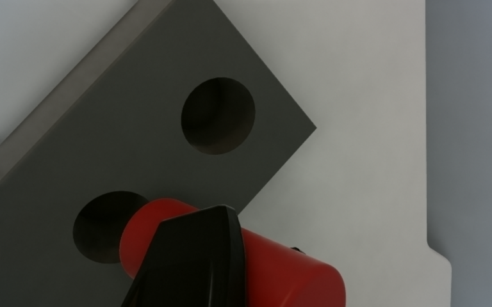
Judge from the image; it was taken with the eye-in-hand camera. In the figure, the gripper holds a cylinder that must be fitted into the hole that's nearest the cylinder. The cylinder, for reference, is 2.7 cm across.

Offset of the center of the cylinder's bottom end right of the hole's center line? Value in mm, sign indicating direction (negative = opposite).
10
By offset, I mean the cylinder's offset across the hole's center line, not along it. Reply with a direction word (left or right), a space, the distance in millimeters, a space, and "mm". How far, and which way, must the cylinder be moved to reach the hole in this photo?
left 10 mm
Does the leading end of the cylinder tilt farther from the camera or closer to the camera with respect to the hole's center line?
farther
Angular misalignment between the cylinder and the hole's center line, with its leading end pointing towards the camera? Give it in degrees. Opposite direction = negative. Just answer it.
-2
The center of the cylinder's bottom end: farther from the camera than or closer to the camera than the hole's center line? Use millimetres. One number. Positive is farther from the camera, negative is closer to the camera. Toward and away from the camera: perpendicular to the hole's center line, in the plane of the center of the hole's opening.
-1
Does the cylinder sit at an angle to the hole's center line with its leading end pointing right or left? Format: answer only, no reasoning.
left
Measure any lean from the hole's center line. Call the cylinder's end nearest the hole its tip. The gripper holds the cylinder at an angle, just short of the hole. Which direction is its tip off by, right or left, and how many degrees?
Left, 20 degrees
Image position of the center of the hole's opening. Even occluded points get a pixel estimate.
x=117, y=228
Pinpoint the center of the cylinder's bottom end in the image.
x=157, y=239
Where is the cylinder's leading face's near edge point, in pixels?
x=143, y=203
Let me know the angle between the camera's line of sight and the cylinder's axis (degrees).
39 deg
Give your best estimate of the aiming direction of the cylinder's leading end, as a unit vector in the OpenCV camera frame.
[-0.70, -0.17, 0.70]
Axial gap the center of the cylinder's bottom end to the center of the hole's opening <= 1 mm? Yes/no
no
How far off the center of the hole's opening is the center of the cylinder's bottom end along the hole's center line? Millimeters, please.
18 mm
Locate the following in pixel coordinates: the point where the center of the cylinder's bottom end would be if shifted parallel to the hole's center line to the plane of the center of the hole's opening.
x=144, y=212
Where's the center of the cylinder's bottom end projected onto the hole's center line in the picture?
x=126, y=257
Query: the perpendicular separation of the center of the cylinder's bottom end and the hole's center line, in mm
11 mm
